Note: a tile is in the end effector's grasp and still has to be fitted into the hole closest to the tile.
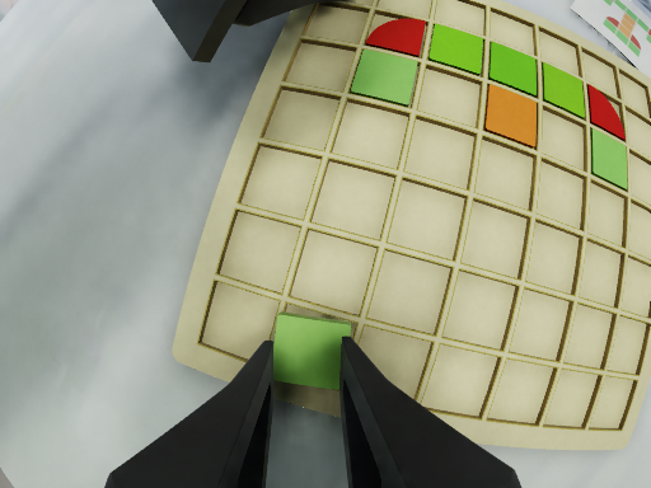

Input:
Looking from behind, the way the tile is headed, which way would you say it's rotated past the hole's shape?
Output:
Counterclockwise.
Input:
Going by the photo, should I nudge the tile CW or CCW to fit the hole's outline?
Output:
Nudge it 7° CW.
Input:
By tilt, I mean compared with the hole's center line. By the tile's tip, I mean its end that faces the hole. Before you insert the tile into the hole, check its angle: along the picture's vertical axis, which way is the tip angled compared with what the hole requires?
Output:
Up
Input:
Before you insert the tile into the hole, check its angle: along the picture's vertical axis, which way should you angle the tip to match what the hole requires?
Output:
Down
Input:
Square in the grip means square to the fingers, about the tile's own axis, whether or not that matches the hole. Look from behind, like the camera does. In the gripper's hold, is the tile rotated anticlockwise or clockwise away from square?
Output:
It's rotated clockwise by 7 degrees.
